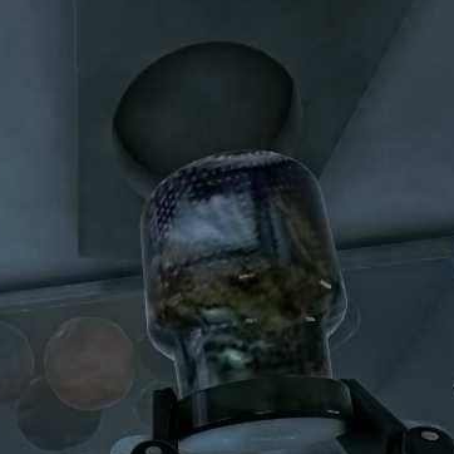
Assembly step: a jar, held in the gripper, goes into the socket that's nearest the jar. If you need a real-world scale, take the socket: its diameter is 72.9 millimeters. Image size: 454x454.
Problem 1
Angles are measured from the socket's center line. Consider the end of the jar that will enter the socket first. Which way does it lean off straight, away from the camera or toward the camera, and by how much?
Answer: Toward the camera, 7°
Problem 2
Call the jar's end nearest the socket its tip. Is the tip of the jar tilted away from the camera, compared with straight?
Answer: No
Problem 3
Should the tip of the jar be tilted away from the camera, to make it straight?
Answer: Yes
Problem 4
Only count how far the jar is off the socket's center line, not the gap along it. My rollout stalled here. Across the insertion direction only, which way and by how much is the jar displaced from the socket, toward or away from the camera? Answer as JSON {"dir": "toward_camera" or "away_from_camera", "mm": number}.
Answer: {"dir": "away_from_camera", "mm": 18}
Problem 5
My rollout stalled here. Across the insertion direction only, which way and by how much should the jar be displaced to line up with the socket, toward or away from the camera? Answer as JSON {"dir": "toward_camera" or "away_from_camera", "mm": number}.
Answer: {"dir": "toward_camera", "mm": 18}
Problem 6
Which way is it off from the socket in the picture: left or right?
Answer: Right
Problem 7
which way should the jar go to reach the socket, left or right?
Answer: left
